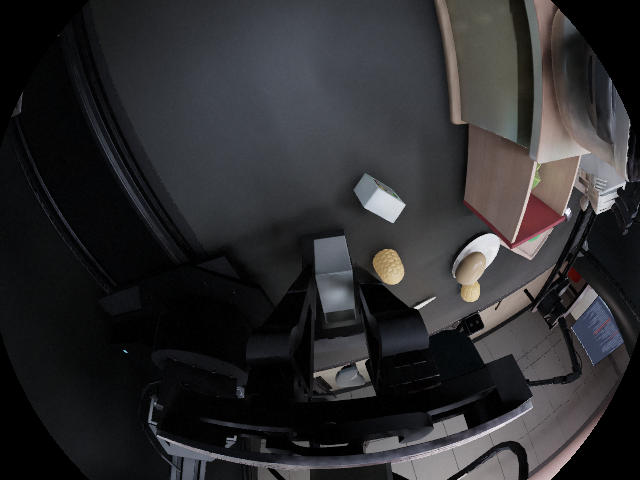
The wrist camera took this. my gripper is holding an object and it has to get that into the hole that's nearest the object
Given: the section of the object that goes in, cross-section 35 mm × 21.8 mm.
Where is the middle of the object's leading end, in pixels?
(336, 291)

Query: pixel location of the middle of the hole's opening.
(338, 301)

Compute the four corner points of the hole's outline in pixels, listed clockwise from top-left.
(321, 285), (349, 281), (357, 318), (325, 323)

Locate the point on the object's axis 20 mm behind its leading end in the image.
(334, 272)

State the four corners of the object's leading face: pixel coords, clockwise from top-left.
(321, 276), (348, 272), (355, 309), (323, 313)

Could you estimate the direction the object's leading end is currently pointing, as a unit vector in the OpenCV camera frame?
[0.14, 0.79, 0.59]

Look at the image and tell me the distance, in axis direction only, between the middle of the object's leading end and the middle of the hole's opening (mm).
13.7

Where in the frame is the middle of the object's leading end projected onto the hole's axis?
(336, 290)

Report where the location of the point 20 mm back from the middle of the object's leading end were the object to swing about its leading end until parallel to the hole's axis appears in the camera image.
(334, 272)

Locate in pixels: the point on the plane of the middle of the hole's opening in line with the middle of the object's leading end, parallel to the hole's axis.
(338, 303)

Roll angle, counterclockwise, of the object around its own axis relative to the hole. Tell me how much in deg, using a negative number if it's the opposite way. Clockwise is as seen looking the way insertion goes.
-1

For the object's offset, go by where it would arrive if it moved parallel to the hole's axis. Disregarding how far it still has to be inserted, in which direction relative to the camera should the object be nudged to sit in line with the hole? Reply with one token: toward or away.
away
